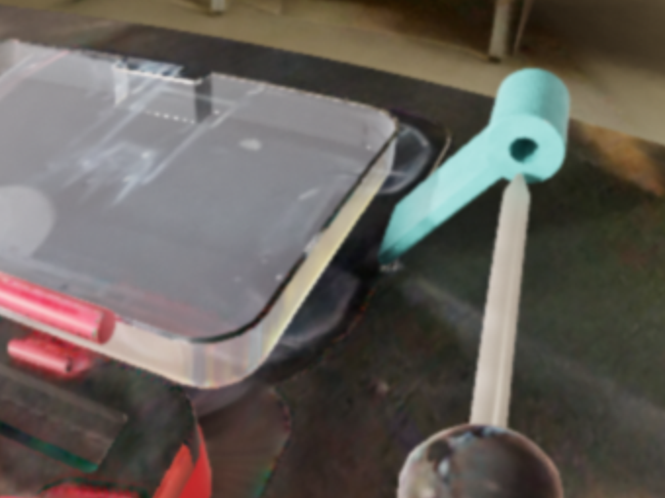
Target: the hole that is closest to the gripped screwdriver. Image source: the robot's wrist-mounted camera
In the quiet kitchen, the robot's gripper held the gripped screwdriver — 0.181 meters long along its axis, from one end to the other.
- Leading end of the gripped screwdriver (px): x=519, y=175
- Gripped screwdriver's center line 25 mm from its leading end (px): x=509, y=243

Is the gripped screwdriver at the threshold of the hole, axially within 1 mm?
Yes
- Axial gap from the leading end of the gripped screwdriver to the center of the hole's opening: 0.7 mm
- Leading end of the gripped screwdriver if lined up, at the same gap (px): x=524, y=152
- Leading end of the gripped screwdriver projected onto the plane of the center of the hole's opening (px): x=519, y=174

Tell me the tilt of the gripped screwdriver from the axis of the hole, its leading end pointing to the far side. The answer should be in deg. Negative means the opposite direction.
1.8

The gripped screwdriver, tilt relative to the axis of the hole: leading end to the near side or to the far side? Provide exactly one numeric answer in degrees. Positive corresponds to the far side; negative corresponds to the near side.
1.8

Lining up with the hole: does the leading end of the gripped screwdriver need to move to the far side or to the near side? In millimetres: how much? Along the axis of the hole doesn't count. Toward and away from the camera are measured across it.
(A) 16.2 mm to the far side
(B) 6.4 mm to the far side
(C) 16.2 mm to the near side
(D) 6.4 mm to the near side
D

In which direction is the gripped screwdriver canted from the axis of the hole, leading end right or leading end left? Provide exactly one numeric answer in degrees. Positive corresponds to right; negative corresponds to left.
-0.7
